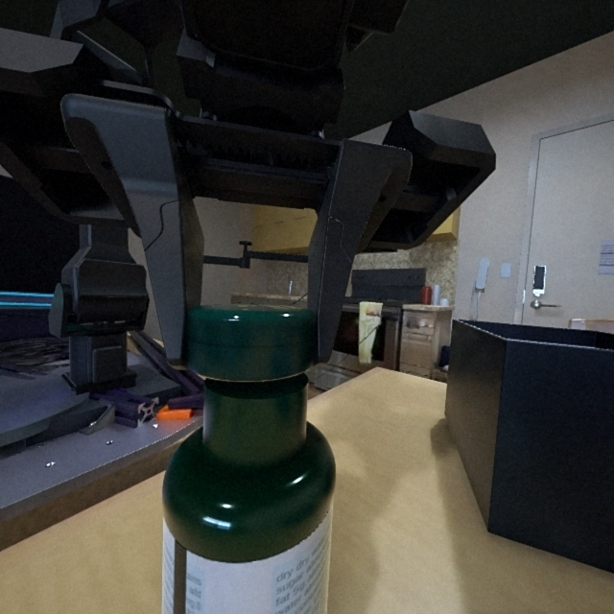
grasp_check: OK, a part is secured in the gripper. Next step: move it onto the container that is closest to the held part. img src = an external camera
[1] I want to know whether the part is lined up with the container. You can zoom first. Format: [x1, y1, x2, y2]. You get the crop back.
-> [140, 260, 330, 450]
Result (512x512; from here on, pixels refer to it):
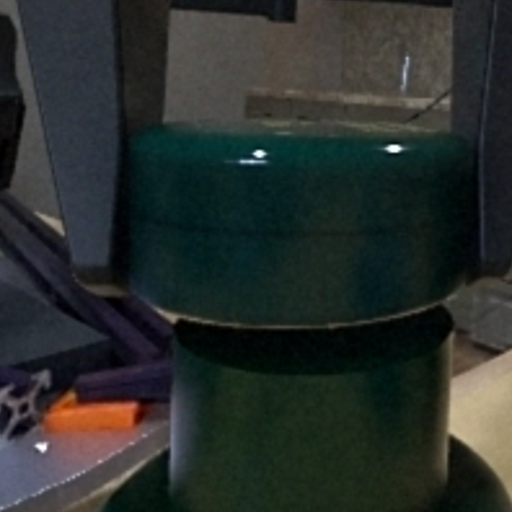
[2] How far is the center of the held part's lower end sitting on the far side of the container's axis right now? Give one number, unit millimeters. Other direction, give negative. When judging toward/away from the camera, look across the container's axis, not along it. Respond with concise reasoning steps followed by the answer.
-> Lower end at (307, 273), container at (319, 316)
Gap along the axis ≈ 3.3 mm
Pushed straight on, it lands at (306, 299)
Its miss has a component of 17.6 px to the far side
Scale that way ≈ 2.82 px/mm
Offset = 17.6 / 2.82 = 6.2 mm
=> 6.2
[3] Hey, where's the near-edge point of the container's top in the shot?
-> (319, 376)
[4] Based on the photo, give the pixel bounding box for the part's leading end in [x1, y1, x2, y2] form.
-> [129, 238, 467, 331]
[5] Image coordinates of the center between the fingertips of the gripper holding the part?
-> (319, 288)
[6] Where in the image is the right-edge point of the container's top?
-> (453, 314)
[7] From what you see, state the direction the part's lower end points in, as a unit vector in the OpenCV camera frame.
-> [-0.04, 1.00, 0.05]
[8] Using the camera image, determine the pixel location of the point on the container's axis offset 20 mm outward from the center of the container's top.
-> (326, 143)
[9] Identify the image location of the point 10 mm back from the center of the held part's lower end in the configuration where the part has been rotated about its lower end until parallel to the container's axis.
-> (310, 193)
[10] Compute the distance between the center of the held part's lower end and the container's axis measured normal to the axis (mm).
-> 6.4
